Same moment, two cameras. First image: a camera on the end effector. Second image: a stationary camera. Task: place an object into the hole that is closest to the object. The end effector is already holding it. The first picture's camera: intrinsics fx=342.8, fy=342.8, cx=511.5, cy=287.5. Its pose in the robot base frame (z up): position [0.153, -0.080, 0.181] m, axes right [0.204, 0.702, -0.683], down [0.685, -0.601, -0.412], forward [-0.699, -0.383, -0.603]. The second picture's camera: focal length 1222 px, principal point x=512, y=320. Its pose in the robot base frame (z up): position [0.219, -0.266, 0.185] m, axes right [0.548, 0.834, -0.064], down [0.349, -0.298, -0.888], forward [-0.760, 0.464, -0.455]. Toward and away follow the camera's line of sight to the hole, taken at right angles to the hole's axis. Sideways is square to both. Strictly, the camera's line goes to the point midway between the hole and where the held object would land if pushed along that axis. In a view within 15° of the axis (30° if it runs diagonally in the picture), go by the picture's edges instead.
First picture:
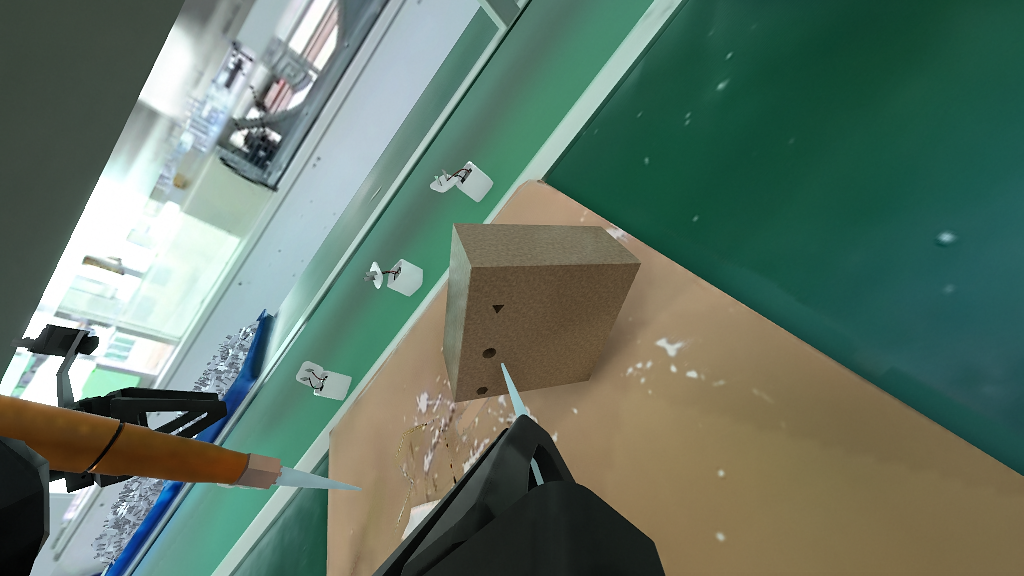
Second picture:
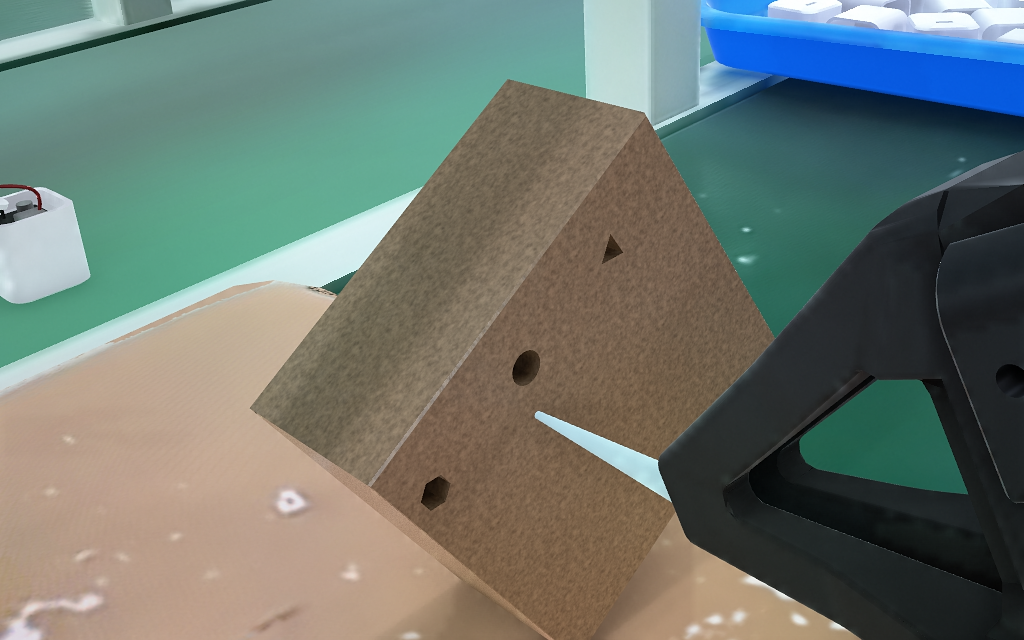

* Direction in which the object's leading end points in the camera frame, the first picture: [-0.31, -0.58, 0.75]
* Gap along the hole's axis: 3 mm
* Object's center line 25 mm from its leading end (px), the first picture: x=519, y=409
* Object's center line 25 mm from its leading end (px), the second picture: x=642, y=468
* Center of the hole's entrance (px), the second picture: x=526, y=368
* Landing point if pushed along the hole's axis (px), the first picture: x=500, y=359
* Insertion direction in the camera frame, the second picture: [-0.67, -0.30, 0.68]
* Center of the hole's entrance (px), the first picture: x=489, y=353
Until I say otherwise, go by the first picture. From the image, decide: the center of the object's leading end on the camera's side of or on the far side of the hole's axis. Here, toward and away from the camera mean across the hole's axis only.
Far side
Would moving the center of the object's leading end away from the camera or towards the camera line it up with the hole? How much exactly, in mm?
Towards, 7 mm
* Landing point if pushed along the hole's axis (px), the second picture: x=526, y=408
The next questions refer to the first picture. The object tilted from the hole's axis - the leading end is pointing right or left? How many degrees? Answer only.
0°
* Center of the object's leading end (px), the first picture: x=502, y=364
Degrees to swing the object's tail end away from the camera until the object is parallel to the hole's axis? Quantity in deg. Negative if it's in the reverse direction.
0
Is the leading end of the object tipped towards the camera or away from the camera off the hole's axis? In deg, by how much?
0°
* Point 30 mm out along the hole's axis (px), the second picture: x=654, y=429
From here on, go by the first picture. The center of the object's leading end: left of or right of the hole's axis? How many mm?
Right, 4 mm
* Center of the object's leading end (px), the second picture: x=537, y=414
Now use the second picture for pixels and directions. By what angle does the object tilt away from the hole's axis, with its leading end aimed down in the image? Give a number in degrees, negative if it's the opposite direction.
0
